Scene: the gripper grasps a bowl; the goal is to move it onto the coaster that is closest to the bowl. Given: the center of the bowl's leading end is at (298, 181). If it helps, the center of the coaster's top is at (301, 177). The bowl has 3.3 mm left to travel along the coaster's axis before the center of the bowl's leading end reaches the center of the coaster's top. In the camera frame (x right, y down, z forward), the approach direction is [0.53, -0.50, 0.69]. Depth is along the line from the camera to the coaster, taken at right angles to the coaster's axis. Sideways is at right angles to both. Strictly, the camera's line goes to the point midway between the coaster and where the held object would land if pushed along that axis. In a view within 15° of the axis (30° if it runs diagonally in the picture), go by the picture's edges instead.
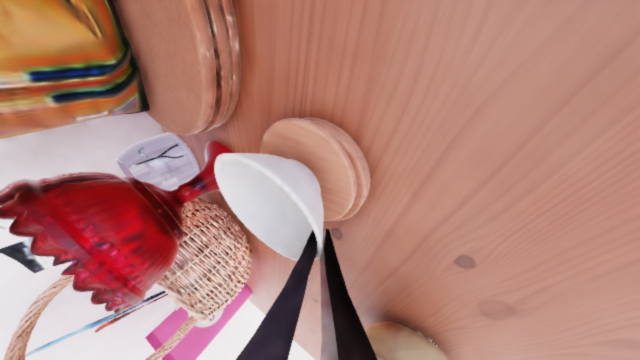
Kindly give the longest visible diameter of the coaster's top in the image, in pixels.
115
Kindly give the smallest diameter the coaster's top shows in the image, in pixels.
76
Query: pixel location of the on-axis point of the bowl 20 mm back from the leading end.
(281, 197)
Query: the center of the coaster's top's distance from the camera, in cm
15.1 cm
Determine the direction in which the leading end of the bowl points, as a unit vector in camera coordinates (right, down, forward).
[0.53, -0.56, 0.64]
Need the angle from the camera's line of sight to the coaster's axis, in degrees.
50
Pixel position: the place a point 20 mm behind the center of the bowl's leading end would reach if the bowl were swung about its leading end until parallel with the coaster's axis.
(281, 196)
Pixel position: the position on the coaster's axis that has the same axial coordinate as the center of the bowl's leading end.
(298, 179)
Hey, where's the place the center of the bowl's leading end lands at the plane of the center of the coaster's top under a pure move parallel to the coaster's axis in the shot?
(301, 179)
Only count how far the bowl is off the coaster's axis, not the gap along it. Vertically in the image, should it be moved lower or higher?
Higher
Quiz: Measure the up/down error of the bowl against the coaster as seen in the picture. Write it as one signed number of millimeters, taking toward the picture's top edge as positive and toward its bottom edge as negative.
-1.5 mm
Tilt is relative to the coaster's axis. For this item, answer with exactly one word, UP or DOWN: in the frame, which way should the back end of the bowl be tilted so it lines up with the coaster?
UP
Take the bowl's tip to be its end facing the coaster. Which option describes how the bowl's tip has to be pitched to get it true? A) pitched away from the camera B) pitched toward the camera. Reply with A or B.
A
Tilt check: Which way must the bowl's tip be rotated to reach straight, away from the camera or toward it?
The tip must be rotated 4° away from the camera.
